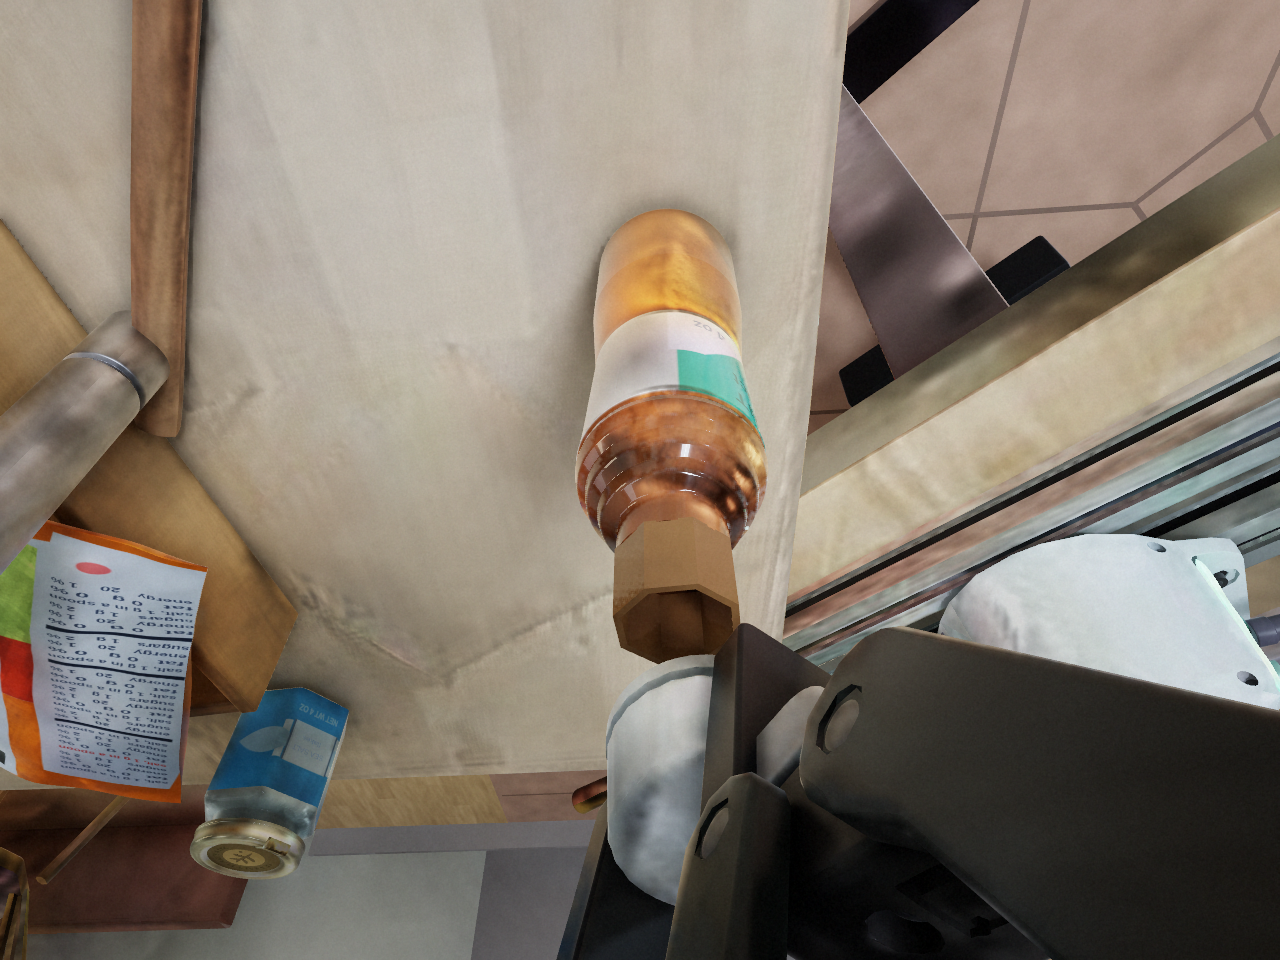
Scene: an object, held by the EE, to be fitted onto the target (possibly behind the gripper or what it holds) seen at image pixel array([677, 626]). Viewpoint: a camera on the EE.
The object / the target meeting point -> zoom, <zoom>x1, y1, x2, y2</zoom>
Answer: <zoom>540, 500, 930, 890</zoom>
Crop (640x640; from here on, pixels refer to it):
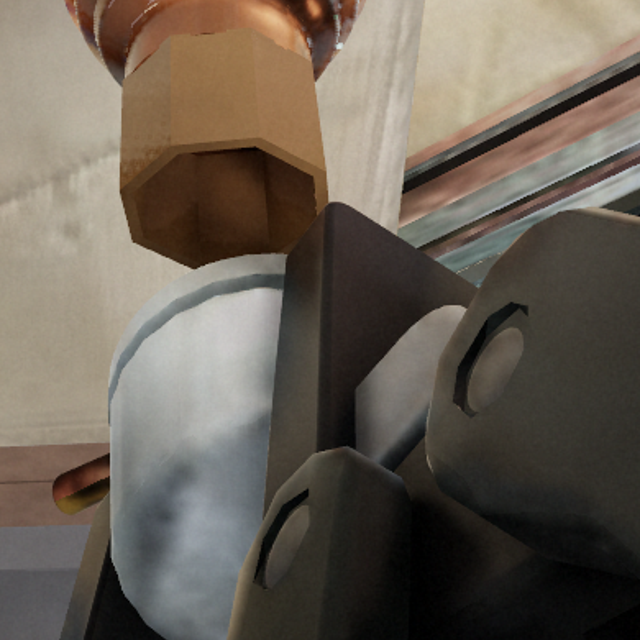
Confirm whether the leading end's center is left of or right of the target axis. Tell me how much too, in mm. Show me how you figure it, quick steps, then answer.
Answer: Leading end at (265, 384), target at (225, 207)
Gap along the axis ≈ 23.7 mm
Pushed straight on, it lands at (251, 185)
Its miss has a component of 26.7 px right
Scale that way ≈ 9.12 px/mm
Offset = 26.7 / 9.12 = 2.9 mm
So: Right, 2.9 mm
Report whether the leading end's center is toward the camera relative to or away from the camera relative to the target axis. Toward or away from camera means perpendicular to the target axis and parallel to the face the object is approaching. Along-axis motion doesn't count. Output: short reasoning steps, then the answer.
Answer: Leading end at (265, 384), target at (225, 207)
Gap along the axis ≈ 23.7 mm
Pushed straight on, it lands at (251, 185)
Its miss has a component of 21.1 px toward the camera
Scale that way ≈ 5.73 px/mm
Offset = 21.1 / 5.73 = 3.7 mm
So: Toward
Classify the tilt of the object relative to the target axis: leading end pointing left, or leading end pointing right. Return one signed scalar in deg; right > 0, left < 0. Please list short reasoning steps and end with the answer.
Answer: Leading end at (265, 384)
10 mm back along its center line: (275, 462)
If it were straight, that would be at (273, 488)
The difference has a component of 3.2 px right
At about 11.47 px/mm, that's 3.2 / 11.47 = 0.3 mm
Its rear end leans asin(0.3 / 10) = 2° that way, so its leading end points left
So: -2
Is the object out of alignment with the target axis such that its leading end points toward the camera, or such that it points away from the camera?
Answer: Away
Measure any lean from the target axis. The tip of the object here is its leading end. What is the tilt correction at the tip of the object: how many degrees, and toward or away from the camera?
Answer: 20° toward the camera
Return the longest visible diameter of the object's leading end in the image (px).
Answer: 314 px
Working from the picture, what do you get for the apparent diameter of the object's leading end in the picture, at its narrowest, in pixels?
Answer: 253 px
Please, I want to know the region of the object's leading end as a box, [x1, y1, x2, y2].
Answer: [110, 252, 422, 505]
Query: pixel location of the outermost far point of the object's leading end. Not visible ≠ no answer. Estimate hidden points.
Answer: (274, 506)
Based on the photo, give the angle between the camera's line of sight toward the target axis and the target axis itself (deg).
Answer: 52°
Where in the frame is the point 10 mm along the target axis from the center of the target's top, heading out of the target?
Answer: (229, 284)
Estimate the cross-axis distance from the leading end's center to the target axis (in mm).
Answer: 4.7 mm
